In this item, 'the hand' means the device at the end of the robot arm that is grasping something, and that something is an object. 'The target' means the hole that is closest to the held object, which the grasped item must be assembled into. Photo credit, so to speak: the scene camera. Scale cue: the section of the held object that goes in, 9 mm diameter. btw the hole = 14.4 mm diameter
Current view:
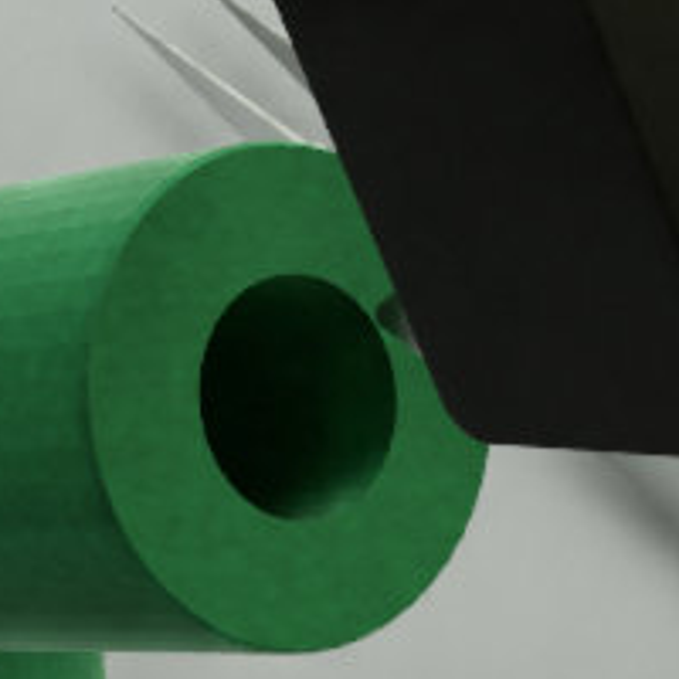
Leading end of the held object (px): (384, 313)
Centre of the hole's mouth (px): (300, 397)
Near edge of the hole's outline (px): (199, 408)
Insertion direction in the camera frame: [-0.67, -0.02, 0.74]
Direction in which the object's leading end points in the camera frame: [-0.63, -0.10, 0.77]
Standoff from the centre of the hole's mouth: 12.3 mm
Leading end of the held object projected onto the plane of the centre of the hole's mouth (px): (251, 328)
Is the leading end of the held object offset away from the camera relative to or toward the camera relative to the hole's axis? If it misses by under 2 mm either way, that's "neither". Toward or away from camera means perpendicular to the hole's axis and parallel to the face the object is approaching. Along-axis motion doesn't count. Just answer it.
Toward
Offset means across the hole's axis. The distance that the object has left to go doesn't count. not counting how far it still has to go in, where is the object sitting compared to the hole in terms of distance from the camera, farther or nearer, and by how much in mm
nearer, 3.0 mm
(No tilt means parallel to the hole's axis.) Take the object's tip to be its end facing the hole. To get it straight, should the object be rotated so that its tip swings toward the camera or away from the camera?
Toward the camera
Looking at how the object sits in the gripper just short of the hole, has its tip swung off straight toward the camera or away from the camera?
Its tip has swung 3.6° away from the camera.
